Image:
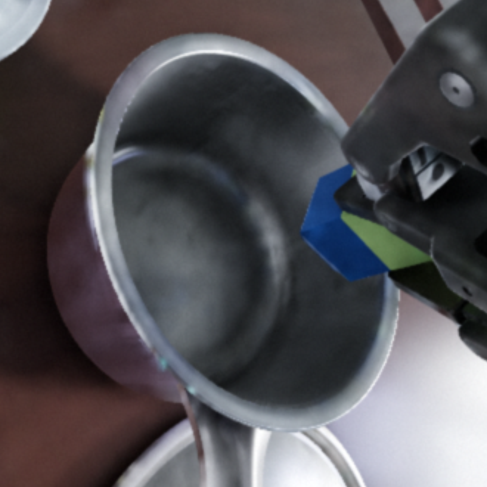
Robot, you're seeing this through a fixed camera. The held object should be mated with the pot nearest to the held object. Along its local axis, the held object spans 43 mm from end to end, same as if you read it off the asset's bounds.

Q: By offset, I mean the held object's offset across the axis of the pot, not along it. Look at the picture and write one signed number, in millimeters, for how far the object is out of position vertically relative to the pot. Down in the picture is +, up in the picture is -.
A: +13.6 mm

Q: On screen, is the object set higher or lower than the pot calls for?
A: lower

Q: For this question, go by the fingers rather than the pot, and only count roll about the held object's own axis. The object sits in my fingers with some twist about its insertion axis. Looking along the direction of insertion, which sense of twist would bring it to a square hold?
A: Clockwise

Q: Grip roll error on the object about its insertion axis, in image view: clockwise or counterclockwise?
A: counterclockwise

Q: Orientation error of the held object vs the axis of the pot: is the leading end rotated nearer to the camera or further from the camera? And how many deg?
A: nearer, 1 degree

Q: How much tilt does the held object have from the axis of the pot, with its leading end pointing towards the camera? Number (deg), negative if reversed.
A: 1

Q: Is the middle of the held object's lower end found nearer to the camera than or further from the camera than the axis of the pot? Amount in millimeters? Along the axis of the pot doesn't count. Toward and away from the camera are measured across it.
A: further, 17.8 mm

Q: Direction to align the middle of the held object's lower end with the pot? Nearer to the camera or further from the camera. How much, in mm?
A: nearer, 17.8 mm
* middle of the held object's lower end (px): (325, 231)
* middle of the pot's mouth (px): (283, 212)
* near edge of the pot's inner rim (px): (127, 268)
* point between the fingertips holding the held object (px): (382, 222)
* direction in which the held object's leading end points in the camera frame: [-0.69, 0.32, 0.65]
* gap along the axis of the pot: 2.3 mm
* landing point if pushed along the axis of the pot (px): (321, 233)
